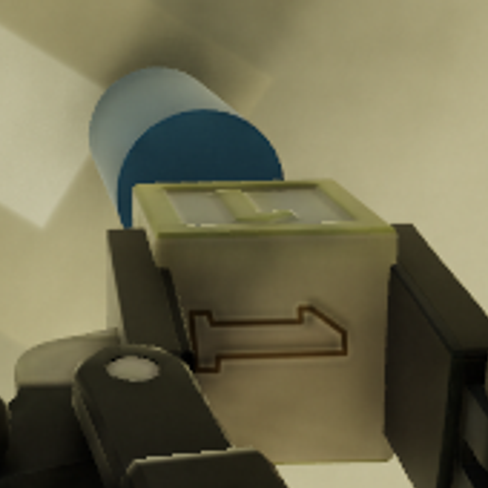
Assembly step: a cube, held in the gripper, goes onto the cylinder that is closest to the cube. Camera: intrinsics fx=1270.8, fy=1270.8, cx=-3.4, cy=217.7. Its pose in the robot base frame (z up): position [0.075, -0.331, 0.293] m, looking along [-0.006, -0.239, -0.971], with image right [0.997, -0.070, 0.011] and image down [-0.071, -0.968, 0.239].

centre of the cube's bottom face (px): [234, 282]
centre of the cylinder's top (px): [201, 193]
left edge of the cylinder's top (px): [115, 193]
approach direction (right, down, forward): [-0.01, -0.24, 0.97]
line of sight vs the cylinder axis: 16 deg
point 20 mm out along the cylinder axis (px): [222, 222]
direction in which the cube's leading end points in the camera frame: [0.01, -0.21, 0.98]
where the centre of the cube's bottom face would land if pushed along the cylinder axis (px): [196, 226]
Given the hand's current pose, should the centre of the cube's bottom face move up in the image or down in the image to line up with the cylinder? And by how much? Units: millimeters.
up, 5.7 mm
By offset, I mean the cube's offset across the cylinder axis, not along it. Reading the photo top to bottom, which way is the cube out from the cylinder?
Toward the bottom
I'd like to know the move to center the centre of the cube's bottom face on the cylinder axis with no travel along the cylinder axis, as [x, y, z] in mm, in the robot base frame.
[0.9, 5.6, 0.0]
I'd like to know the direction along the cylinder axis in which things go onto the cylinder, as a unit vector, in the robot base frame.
[0.00, 0.00, -1.00]
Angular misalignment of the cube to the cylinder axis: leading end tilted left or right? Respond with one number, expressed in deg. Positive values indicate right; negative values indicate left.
1
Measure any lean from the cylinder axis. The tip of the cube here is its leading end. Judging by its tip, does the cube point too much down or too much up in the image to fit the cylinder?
down
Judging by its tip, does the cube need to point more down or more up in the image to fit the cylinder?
up
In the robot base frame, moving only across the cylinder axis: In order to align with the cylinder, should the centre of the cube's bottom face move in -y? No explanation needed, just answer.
no
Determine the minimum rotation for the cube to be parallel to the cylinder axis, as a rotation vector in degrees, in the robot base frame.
[2, 1, 0]
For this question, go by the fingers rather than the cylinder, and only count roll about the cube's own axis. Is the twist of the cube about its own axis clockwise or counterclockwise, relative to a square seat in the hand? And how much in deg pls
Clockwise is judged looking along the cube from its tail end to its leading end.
counterclockwise, 1 deg
